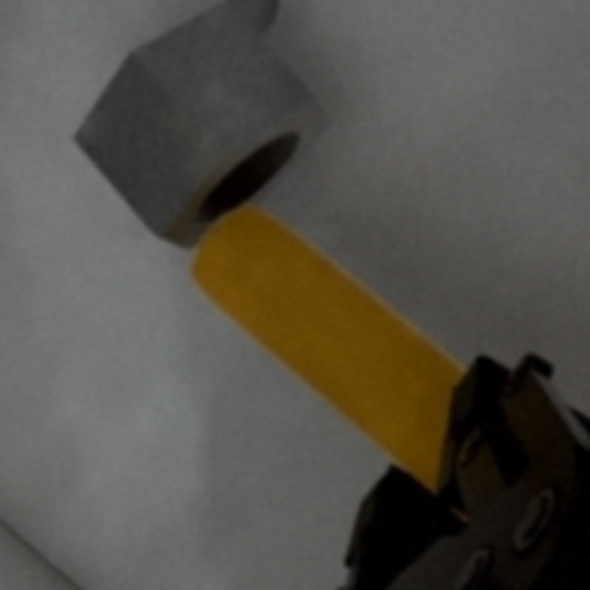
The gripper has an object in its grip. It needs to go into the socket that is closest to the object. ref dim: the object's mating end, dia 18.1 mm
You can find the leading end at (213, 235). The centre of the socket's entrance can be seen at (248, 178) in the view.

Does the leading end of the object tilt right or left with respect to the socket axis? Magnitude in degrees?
10° left

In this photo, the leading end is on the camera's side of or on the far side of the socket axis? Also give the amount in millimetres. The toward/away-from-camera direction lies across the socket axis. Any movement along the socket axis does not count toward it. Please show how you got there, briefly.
Leading end at (213, 235), socket at (248, 178)
Gap along the axis ≈ 3.4 mm
Pushed straight in, it lands at (201, 220)
Its miss has a component of 0.6 px away from the camera
Scale that way ≈ 1.5 px/mm
Offset = 0.6 / 1.5 = 0.4 mm
Final answer: 0.4 mm to the far side

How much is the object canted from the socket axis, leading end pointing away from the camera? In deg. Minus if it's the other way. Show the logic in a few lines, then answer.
If it were straight, the object would be seen about 77° from end-on
It's seen about 74° from end-on
Its back end leans 77 - 74 = 3° towards the camera, so its leading end points away from the camera
Final answer: 3
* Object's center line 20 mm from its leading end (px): (304, 310)
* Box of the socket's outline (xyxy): [196, 132, 299, 223]
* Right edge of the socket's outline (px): (299, 135)
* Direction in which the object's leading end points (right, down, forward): [-0.76, -0.64, 0.11]
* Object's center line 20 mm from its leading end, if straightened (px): (291, 325)
